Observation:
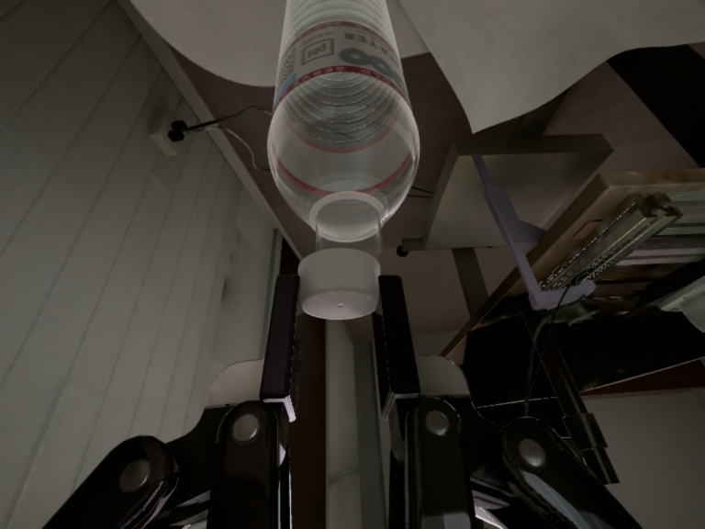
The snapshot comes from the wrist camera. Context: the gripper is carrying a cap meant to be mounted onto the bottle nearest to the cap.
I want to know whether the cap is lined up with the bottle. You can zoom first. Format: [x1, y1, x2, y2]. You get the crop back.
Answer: [240, 140, 440, 340]
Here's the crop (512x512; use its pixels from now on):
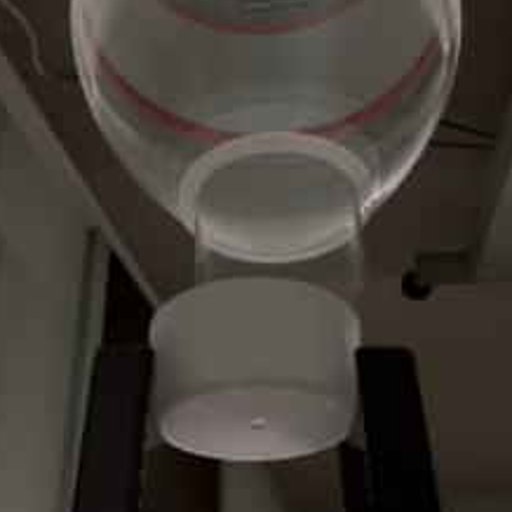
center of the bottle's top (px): (276, 208)
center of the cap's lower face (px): (255, 334)
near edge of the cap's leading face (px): (251, 277)
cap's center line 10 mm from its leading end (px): (256, 404)
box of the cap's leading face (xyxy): [149, 277, 359, 379]
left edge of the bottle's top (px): (177, 212)
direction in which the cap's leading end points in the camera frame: [-0.04, -0.87, 0.50]
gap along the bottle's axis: 21.2 mm
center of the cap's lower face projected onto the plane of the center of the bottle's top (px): (251, 208)
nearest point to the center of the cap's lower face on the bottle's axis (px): (283, 334)
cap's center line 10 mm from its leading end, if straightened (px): (257, 403)

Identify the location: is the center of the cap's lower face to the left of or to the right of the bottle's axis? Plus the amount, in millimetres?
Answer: 3.6 mm left

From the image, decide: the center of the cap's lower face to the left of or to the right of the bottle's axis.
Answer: left

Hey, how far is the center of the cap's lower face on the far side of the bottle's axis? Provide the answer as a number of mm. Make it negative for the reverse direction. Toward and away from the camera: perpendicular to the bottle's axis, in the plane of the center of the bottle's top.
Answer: -0.2

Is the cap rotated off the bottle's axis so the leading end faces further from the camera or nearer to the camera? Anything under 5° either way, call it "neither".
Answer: neither
